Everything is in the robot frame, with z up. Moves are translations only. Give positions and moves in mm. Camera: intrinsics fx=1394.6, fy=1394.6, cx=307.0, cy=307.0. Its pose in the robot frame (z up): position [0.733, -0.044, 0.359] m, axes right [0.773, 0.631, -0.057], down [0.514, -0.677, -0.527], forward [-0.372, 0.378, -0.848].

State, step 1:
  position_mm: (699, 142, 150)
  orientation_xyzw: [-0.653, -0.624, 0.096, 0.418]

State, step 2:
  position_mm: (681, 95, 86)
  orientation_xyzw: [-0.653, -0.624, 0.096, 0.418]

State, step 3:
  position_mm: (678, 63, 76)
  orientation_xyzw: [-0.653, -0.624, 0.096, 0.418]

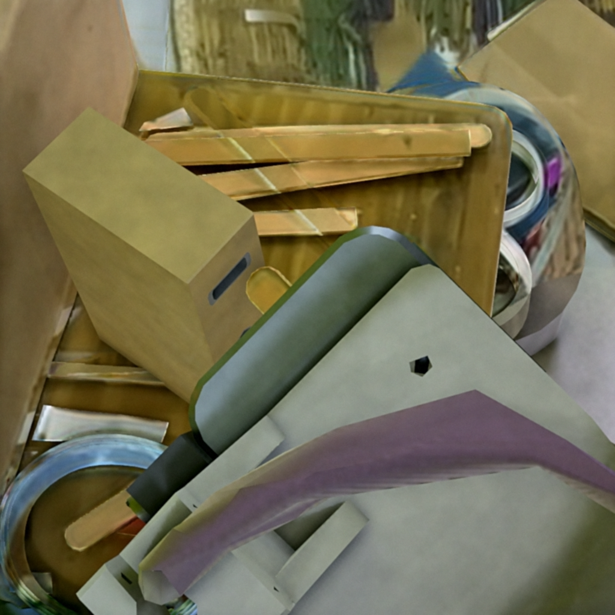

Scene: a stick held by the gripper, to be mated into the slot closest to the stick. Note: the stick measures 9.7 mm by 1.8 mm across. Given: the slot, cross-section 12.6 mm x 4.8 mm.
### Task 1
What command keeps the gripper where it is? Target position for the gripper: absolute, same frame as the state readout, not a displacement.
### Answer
(678, 63, 76)
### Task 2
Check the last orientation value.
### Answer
[-0.653, -0.624, 0.096, 0.418]
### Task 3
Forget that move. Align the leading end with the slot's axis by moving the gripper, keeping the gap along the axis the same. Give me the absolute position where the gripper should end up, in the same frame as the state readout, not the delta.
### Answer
(678, 63, 66)
